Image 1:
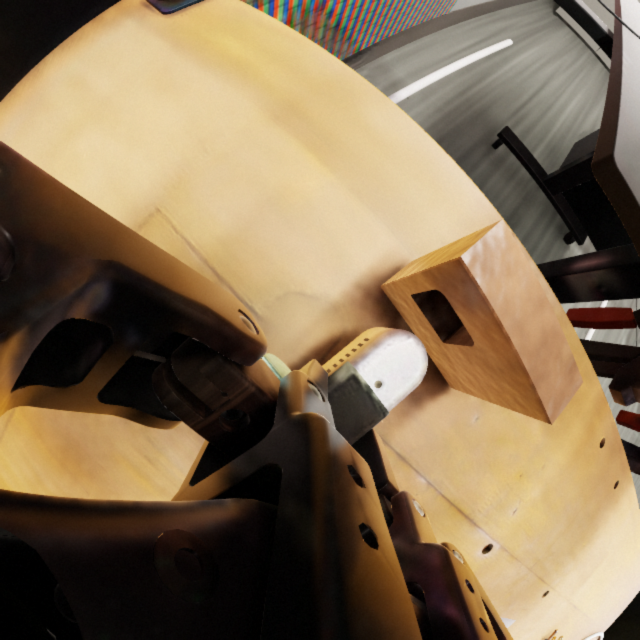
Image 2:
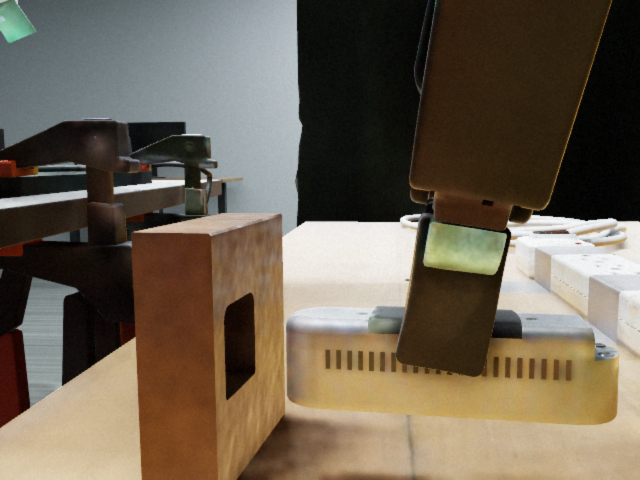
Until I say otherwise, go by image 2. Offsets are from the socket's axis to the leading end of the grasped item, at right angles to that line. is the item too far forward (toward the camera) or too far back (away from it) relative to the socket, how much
too far forward, 0.8 mm
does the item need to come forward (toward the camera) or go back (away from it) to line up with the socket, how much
back, 0.8 mm
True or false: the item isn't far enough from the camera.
True
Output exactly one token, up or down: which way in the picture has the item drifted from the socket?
down
